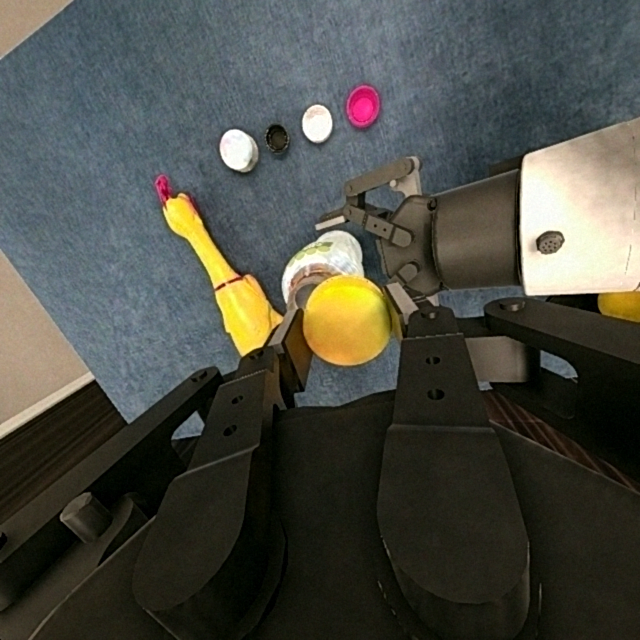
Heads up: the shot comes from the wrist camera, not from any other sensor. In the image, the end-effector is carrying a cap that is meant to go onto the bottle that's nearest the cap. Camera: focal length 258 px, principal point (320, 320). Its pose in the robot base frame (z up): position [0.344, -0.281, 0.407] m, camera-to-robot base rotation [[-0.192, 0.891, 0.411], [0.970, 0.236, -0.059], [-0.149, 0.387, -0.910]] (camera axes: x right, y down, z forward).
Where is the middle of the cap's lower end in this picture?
(346, 313)

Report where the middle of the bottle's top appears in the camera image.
(313, 308)

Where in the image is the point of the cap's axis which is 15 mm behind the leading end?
(346, 327)

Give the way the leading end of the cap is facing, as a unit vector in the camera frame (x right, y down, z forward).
[0.07, -0.40, 0.91]

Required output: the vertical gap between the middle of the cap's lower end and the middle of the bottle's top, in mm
26.4 mm

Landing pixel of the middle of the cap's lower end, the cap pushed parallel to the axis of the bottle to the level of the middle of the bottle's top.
(348, 297)

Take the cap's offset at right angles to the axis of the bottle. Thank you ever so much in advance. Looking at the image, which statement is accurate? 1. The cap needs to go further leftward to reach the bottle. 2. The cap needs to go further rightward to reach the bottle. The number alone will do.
1

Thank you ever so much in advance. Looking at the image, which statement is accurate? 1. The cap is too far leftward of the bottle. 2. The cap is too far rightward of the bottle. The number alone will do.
2

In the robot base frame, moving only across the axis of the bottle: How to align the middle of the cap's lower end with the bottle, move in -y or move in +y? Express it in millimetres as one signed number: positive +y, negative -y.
-19.2

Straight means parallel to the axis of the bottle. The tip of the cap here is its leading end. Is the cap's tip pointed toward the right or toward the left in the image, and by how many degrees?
Toward the left, 4°

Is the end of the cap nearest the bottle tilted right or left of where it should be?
left

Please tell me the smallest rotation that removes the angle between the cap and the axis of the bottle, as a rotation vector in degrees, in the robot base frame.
[4, 0, 0]

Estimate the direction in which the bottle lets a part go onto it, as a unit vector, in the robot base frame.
[0.00, 0.00, -1.00]

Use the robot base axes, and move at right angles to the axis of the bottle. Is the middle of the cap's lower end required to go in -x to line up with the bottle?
no

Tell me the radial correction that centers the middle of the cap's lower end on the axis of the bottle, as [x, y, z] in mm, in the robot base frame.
[11.8, -19.2, 0.0]

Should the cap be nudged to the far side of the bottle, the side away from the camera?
Yes
